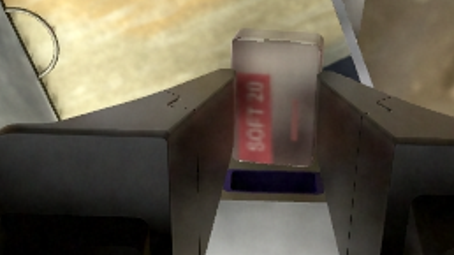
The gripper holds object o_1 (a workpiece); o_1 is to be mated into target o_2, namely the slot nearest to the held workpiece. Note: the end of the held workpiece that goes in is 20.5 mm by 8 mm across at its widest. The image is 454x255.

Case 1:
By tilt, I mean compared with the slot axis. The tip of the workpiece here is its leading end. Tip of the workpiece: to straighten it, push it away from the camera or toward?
Away
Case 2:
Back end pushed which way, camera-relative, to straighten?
Toward the camera.
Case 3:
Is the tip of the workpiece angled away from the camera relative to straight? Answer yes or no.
no
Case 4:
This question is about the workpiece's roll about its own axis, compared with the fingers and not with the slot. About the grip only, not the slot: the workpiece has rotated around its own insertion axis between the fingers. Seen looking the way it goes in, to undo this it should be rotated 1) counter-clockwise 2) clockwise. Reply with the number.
1
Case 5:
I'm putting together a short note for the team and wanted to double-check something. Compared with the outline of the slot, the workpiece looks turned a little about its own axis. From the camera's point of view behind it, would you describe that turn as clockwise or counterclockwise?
Clockwise
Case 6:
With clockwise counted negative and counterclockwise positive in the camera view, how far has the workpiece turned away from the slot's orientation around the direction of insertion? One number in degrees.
-8°
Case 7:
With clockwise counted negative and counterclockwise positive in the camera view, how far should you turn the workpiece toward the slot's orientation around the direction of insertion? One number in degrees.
+8°
